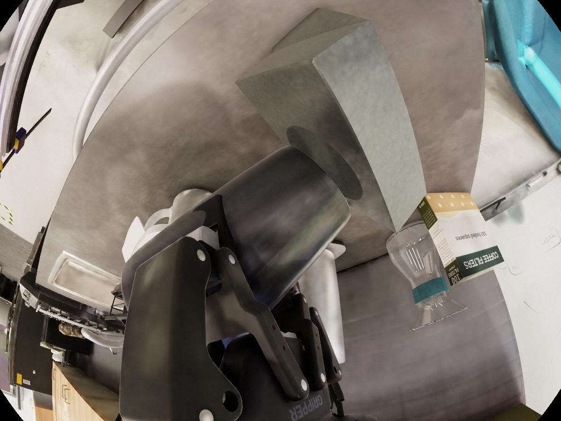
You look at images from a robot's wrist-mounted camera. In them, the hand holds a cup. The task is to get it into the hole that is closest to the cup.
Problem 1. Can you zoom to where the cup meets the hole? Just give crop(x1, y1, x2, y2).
crop(170, 0, 470, 300)
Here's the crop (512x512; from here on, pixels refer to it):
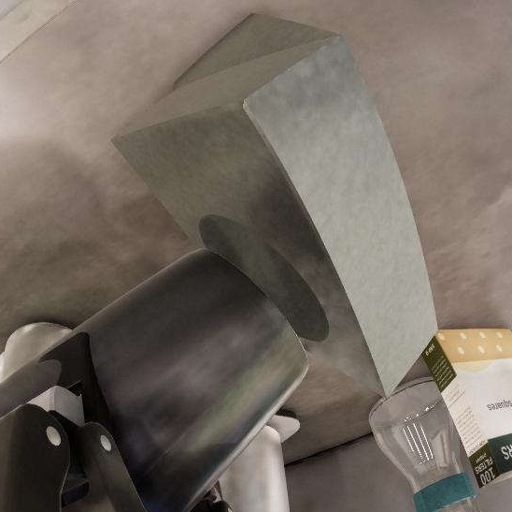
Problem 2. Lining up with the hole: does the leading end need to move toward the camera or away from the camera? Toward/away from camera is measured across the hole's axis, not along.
Away
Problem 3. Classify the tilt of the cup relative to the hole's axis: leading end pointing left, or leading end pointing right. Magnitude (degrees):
4° right
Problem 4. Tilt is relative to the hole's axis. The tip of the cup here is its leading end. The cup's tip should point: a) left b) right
a
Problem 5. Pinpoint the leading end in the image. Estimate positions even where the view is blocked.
(251, 311)
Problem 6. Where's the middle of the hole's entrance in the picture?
(261, 281)
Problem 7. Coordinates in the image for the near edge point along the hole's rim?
(282, 256)
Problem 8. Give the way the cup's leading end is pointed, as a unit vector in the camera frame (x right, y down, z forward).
[0.74, -0.67, 0.02]
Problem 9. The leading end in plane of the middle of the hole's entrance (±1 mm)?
No
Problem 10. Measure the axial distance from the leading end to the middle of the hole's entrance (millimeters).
18.0
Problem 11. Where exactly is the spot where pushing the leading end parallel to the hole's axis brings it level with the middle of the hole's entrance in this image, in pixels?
(283, 277)
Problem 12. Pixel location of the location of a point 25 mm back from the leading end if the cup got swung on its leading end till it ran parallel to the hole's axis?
(204, 360)
